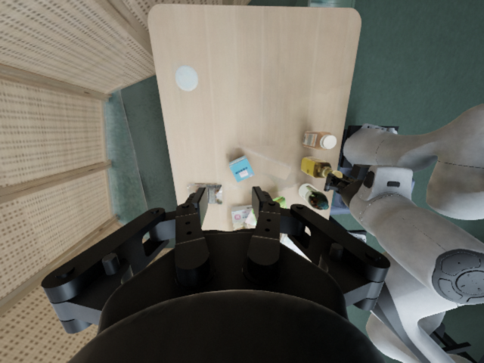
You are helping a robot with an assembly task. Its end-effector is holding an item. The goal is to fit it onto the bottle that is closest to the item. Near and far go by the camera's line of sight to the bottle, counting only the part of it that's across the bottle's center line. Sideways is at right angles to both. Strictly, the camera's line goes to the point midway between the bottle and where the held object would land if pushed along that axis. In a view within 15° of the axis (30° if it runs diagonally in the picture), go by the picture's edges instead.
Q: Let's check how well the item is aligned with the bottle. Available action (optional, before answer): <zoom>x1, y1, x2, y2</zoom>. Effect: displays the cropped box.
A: <zoom>270, 120, 370, 220</zoom>
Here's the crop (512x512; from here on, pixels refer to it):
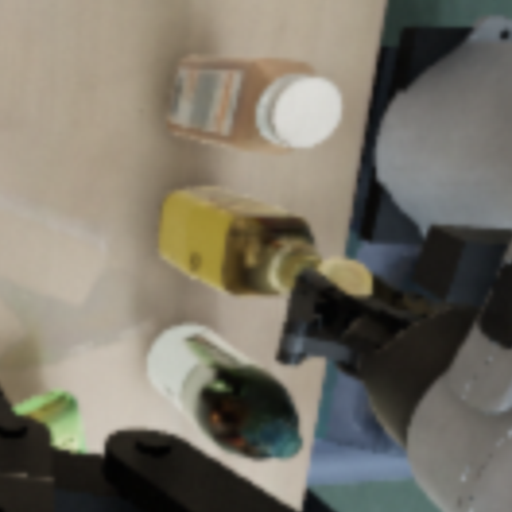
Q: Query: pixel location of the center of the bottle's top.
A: (308, 275)
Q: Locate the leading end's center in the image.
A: (336, 282)
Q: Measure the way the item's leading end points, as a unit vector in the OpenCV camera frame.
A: [0.06, -0.10, 0.99]
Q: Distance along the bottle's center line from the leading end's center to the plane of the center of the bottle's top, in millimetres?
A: Unclear from this far: about 0 to 49 mm. A closer look would help.
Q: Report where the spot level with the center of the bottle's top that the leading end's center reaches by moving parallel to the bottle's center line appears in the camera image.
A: (309, 270)
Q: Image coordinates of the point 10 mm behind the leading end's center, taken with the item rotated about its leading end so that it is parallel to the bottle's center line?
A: (346, 286)
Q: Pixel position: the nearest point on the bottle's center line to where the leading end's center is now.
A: (334, 287)
